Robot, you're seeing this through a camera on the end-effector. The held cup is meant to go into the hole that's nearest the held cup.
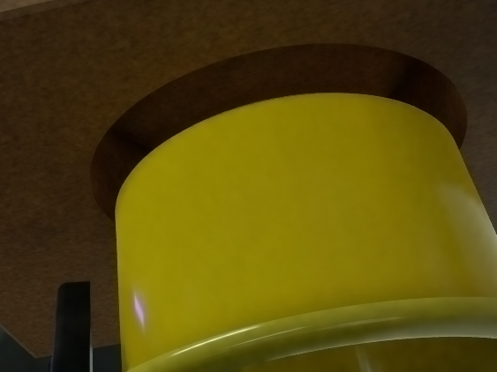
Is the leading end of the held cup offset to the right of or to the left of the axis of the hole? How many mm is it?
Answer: right, 0.2 mm
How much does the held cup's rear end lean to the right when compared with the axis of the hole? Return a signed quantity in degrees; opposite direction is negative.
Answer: 0
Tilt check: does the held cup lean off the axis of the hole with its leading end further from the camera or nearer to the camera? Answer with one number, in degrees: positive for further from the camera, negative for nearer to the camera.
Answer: -1
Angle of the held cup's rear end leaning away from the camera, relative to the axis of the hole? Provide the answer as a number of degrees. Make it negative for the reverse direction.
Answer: 1
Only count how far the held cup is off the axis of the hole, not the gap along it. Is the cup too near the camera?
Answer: No
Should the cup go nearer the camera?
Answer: Yes
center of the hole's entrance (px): [276, 168]
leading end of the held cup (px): [281, 187]
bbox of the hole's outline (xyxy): [89, 43, 466, 252]
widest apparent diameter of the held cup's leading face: 334 px
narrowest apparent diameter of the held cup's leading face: 161 px
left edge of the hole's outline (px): [98, 205]
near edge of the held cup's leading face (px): [261, 94]
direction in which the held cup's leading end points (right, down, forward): [-0.10, -0.81, 0.58]
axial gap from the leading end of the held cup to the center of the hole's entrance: 2.8 mm
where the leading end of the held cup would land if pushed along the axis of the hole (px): [279, 176]
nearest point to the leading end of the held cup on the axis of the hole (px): [279, 179]
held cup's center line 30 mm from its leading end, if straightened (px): [312, 325]
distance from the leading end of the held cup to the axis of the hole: 3.6 mm
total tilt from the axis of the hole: 1°
